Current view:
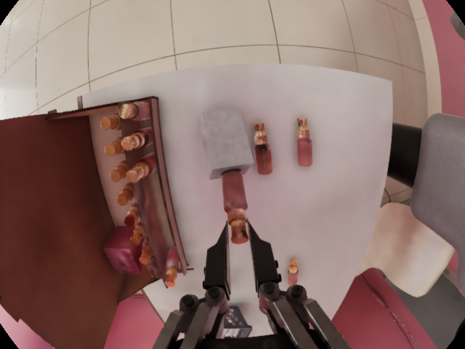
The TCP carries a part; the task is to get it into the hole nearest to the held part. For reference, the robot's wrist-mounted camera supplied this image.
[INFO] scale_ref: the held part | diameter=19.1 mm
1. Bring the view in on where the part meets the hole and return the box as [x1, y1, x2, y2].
[170, 130, 290, 250]
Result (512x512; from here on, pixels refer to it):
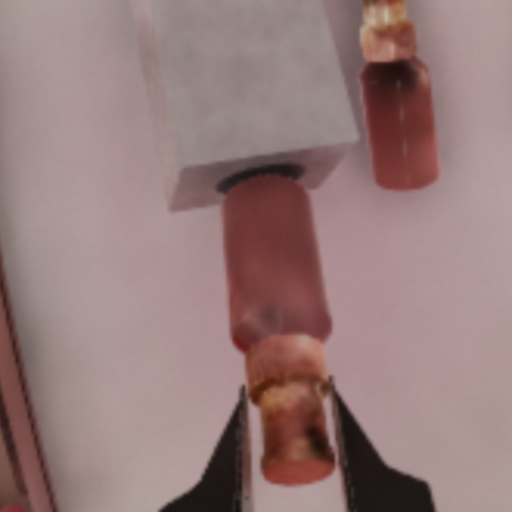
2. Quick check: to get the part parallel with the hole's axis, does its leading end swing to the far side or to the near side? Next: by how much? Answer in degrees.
near side, 27°
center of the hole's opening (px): x=260, y=179
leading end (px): x=265, y=201
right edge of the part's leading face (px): x=310, y=193
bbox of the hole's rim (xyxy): [214, 163, 306, 194]
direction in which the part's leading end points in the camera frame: [-0.10, -0.75, 0.65]
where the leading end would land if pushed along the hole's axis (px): x=259, y=174
